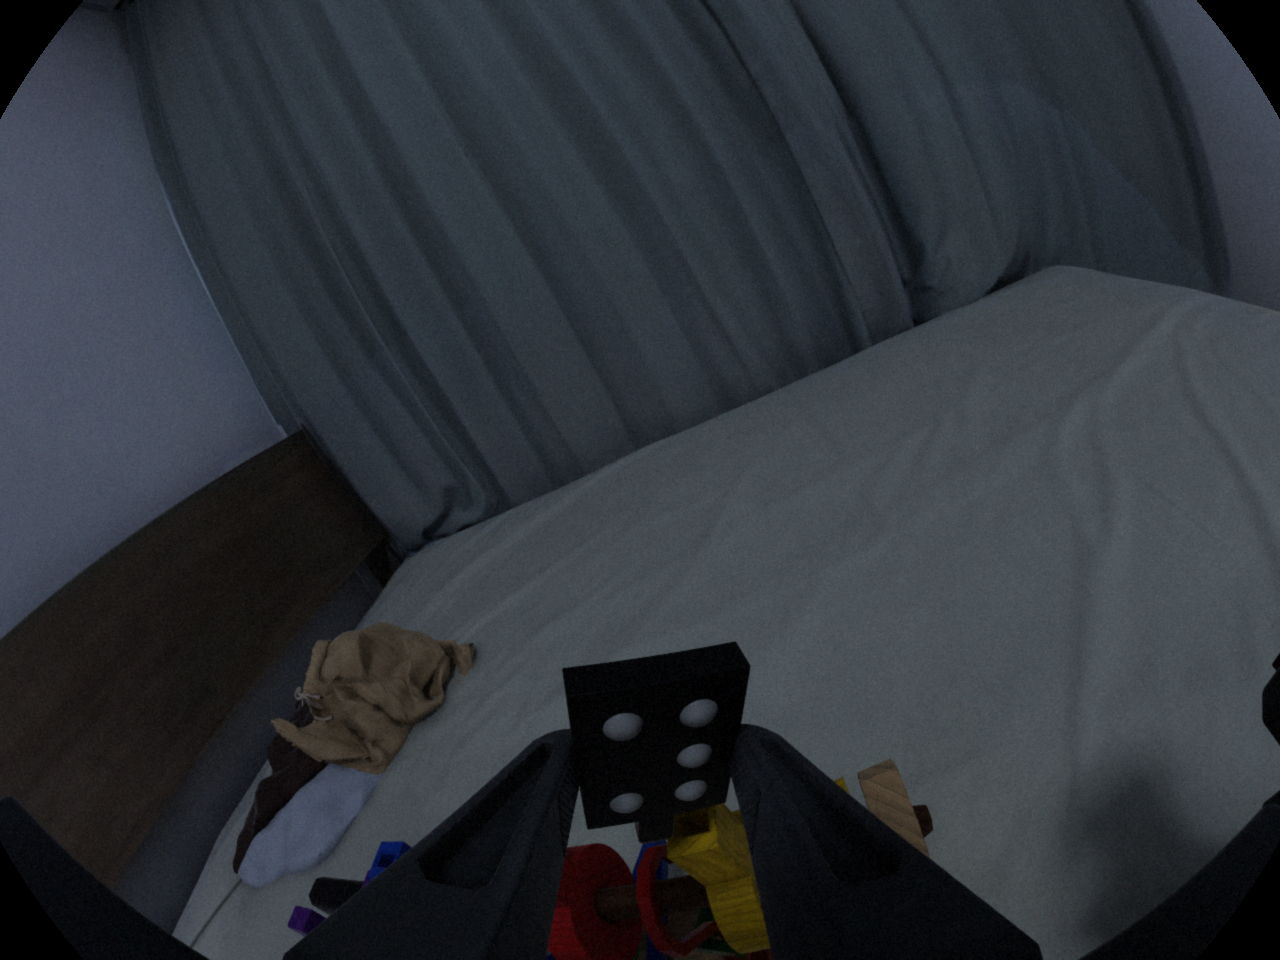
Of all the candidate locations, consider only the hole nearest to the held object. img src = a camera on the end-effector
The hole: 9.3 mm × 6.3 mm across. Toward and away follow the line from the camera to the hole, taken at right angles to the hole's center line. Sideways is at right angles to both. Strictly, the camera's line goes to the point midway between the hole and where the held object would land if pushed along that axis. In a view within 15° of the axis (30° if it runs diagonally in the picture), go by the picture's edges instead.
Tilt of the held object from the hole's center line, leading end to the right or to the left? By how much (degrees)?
Left, 22 degrees
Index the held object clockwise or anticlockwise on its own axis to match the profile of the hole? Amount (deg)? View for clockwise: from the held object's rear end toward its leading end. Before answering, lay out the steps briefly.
Across its leading end, its midline runs from x=639, y=839 to x=668, y=834
Matched to the hole, that would run from x=638, y=836 to x=668, y=837
So it's rolled about 14° anticlockwise
So: Clockwise, 14 degrees
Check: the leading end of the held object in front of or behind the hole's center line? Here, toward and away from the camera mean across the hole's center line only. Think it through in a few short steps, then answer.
Leading end at x=653, y=836, hole at x=690, y=824
Gap along the axis ≈ 14.0 mm
Pushed straight in, it lands at x=678, y=857
Its miss has a component of 16.0 px toward the viewer
Scale that way ≈ 3.05 px/mm
Offset = 16.0 / 3.05 = 5.2 mm
So: In front
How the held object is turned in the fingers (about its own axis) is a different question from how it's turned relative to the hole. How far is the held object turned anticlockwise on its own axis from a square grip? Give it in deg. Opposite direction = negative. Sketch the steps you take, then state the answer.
Across its leading end, its midline runs from x=639, y=839 to x=668, y=834
Square in the fingers, that would run from x=638, y=836 to x=668, y=836
So it's rolled about 13° anticlockwise
So: 13
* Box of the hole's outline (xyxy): [673, 808, 709, 839]
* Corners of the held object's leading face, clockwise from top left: x=637, y=833, x=666, y=827, x=670, y=840, x=641, y=846
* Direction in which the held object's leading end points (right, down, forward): [0.01, 0.93, 0.36]
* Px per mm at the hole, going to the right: 3.7
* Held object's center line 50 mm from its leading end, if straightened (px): x=527, y=717
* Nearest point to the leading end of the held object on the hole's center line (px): x=667, y=801
